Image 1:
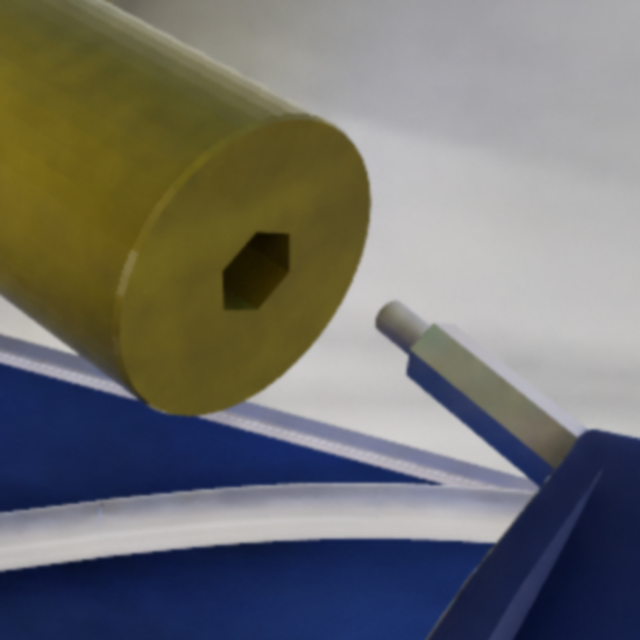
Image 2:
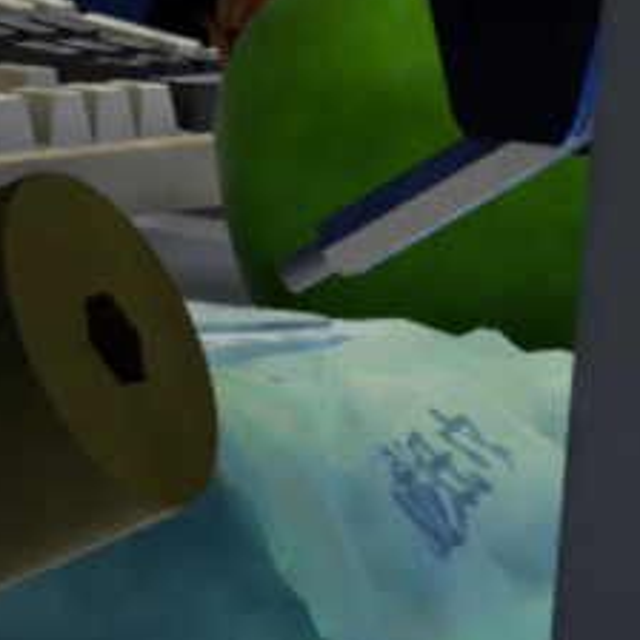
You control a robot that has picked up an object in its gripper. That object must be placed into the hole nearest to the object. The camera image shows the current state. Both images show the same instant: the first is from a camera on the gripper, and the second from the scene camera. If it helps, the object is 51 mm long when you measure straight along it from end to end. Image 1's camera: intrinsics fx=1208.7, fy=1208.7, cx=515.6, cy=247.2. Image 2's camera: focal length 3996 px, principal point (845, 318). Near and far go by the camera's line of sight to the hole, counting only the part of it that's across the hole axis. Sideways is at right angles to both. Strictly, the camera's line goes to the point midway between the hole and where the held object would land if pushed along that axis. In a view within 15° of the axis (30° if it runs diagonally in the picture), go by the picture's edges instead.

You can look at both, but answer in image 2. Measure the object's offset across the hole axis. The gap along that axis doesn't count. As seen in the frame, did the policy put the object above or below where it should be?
Below

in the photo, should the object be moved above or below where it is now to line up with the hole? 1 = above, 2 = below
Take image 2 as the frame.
1

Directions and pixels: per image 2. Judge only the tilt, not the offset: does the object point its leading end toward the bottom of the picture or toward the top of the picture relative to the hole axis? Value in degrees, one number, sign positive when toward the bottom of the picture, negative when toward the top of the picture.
5

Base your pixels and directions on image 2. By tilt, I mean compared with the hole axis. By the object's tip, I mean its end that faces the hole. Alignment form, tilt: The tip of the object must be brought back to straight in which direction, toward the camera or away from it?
The tip must be brought back 4° toward the camera.

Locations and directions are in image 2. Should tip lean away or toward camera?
toward

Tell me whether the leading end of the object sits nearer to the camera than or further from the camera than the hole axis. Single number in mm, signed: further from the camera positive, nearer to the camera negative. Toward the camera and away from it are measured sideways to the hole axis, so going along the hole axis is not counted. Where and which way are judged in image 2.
3
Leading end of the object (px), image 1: (386, 313)
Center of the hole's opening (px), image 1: (257, 271)
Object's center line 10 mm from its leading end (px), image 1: (473, 384)
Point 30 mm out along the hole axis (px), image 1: (527, 443)
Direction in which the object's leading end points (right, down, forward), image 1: [-0.72, -0.52, 0.46]
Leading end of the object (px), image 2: (287, 277)
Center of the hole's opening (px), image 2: (114, 338)
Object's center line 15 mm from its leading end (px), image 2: (437, 190)
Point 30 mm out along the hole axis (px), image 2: (438, 192)
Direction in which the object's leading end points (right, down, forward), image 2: [-0.82, 0.45, 0.36]
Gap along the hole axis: 14 mm
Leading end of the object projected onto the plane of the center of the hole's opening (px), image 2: (136, 345)
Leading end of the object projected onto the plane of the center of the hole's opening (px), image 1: (264, 238)
